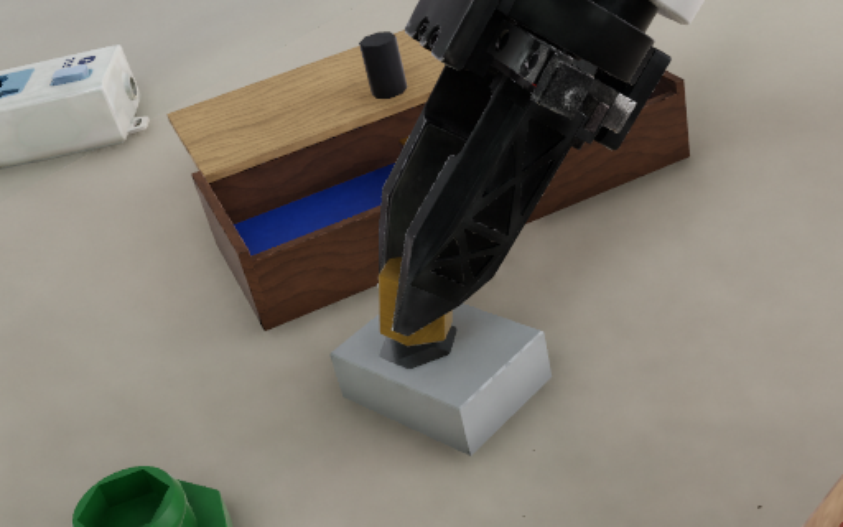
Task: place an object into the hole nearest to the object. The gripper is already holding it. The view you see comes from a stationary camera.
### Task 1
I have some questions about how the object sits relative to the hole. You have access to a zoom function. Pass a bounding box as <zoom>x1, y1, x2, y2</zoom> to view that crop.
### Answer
<zoom>350, 260, 520, 430</zoom>
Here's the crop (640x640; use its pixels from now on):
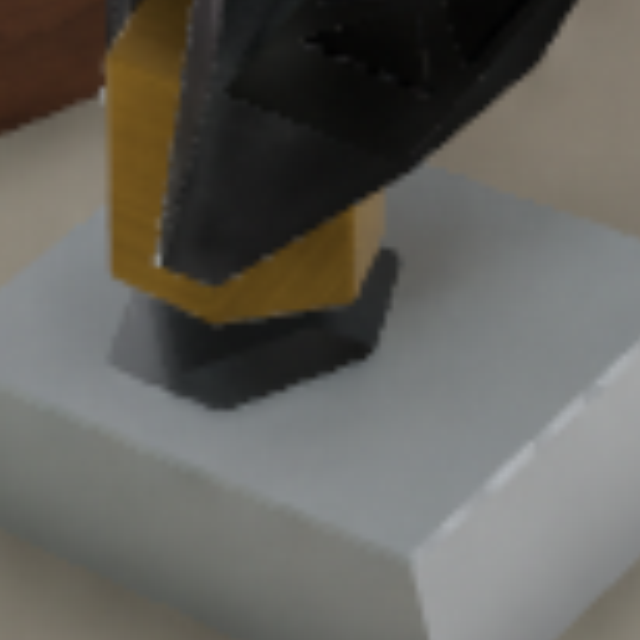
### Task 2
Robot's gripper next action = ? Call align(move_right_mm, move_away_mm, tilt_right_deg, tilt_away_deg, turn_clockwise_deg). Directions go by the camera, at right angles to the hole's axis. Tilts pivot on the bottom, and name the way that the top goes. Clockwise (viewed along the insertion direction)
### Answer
align(-0.3, 0.0, -12, -6, 0)
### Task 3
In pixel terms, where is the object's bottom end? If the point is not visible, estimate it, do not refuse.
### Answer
(246, 260)
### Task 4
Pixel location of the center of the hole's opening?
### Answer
(255, 309)
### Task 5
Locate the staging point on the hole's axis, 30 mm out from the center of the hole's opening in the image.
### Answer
(176, 1)
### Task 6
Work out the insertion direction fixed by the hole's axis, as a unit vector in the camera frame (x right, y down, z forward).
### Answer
[0.20, 0.82, 0.54]
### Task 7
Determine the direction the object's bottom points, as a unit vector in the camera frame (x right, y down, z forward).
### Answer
[0.00, 0.90, 0.43]
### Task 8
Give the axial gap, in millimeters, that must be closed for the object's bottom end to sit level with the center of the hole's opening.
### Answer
4.8 mm
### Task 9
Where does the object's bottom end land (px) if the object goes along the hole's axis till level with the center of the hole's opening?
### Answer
(259, 308)
